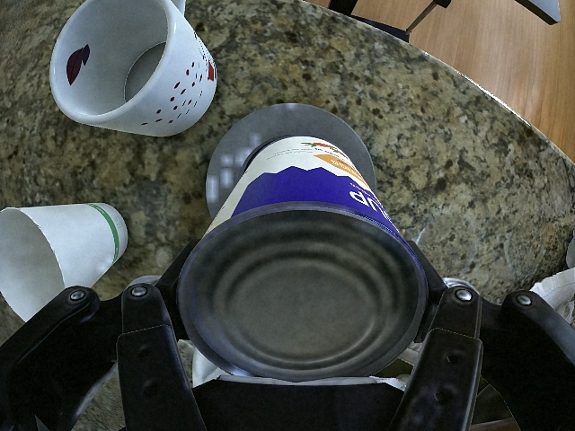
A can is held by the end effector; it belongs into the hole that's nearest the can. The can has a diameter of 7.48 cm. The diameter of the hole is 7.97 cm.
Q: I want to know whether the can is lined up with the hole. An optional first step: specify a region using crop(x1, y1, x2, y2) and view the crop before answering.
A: crop(130, 90, 450, 410)
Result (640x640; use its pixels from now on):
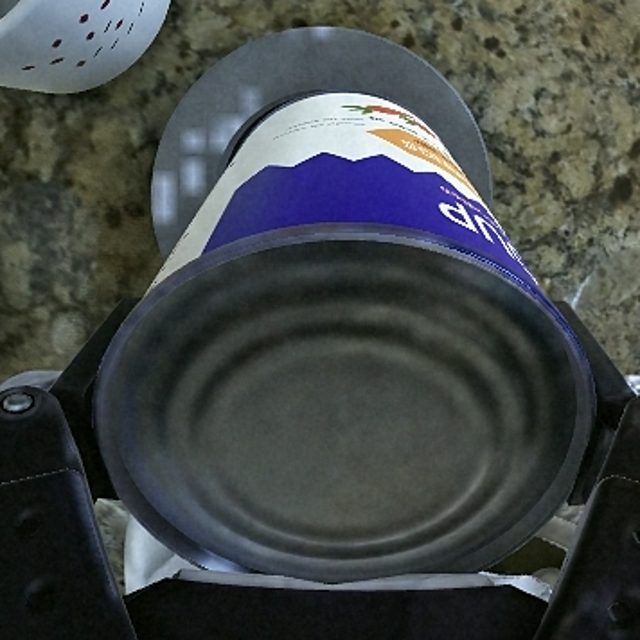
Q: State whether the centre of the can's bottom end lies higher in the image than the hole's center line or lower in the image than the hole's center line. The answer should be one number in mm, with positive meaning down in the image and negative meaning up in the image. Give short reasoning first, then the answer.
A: Leading end at (343, 208), hole at (323, 200)
Gap along the axis ≈ 26.2 mm
Pushed straight in, it lands at (337, 199)
Its miss has a component of 1.1 px up in the image
Scale that way ≈ 2.77 px/mm
Offset = 1.1 / 2.77 = 0.4 mm
Final answer: -0.4
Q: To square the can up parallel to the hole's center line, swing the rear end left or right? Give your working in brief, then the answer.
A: Leading end at (343, 208)
50 mm back along its center line: (343, 280)
If it were straight, that would be at (358, 233)
The difference has a component of 13.4 px left
At about 4.32 px/mm, that's 13.4 / 4.32 = 3.1 mm
Its rear end leans asin(3.1 / 50) = 4° that way, so its leading end points right
Final answer: Right
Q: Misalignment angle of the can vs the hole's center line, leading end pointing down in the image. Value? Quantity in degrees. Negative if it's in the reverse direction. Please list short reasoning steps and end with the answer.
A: Leading end at (343, 208)
50 mm back along its center line: (343, 280)
If it were straight, that would be at (358, 233)
The difference has a component of 48.0 px down in the image
At about 4.24 px/mm, that's 48.0 / 4.24 = 11.3 mm
Its rear end leans asin(11.3 / 50) = 13° that way, so its leading end points up in the image
Final answer: -13
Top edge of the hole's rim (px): (323, 89)
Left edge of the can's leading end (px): (224, 206)
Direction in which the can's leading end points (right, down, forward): [0.04, -0.41, 0.91]
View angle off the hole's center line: 6 degrees
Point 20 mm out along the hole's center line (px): (325, 207)
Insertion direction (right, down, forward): [-0.02, -0.19, 0.98]
